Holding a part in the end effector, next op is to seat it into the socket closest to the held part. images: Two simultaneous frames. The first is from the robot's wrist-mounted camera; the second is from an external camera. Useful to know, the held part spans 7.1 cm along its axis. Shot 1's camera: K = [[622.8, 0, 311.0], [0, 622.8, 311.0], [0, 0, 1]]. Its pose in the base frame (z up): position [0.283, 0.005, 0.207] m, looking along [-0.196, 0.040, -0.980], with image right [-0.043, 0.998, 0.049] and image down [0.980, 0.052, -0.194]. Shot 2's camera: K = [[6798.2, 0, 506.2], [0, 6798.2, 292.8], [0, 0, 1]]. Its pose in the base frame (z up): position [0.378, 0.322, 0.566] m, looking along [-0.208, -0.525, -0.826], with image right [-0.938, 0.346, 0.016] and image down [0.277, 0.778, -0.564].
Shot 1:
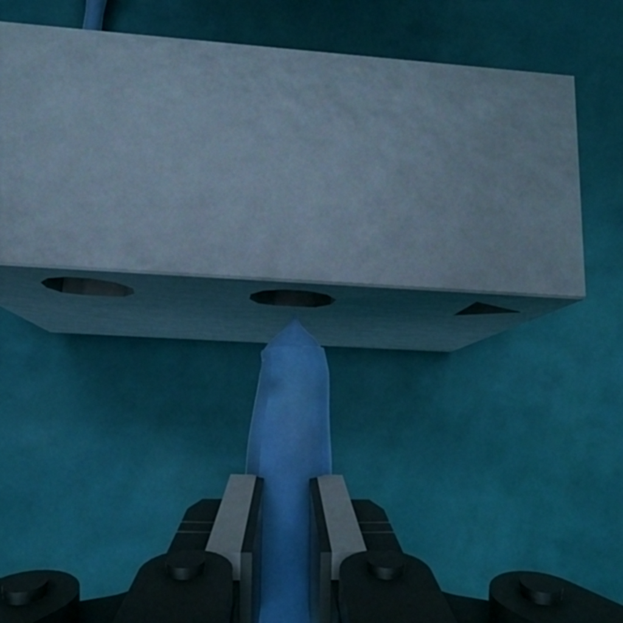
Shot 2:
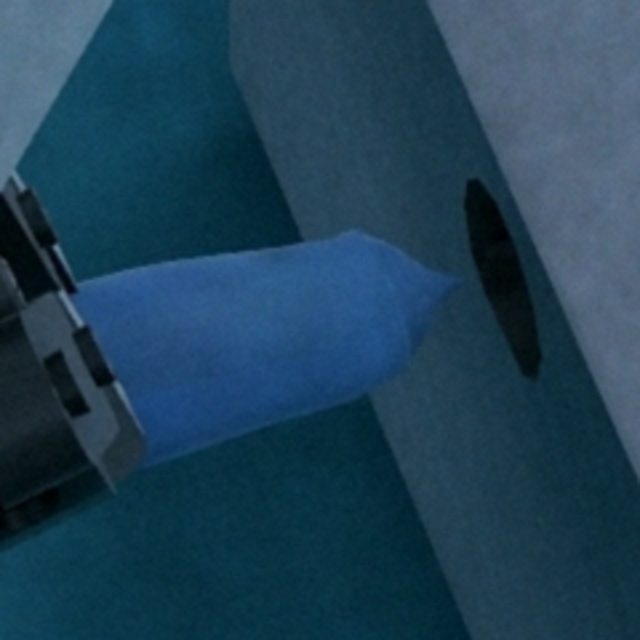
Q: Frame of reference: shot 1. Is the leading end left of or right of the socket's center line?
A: Right

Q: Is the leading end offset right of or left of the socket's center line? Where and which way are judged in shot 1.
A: Right

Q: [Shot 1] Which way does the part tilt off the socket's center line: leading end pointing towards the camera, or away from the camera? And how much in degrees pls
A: Away, 3°

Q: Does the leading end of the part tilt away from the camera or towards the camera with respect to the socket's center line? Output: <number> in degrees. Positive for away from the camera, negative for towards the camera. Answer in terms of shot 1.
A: +3

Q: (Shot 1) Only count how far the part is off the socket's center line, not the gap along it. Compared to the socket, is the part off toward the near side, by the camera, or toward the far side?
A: Toward the near side, 2.8 mm.

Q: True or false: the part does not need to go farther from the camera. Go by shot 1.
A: False
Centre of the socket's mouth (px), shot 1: (292, 299)
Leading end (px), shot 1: (295, 312)
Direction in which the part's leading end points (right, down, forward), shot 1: [0.04, -0.97, 0.25]
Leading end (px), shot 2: (468, 279)
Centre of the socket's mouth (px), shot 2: (502, 280)
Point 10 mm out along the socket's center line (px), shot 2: (396, 313)
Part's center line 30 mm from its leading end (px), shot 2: (143, 366)
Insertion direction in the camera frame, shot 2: [0.94, -0.28, 0.21]
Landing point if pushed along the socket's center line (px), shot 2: (505, 268)
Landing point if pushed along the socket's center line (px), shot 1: (295, 296)

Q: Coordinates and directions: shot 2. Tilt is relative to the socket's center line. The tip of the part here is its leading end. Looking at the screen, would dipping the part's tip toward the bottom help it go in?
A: No

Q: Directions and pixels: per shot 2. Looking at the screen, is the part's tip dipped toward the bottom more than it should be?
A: Yes

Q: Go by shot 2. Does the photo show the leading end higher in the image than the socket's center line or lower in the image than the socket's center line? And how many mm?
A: Higher, 1.0 mm
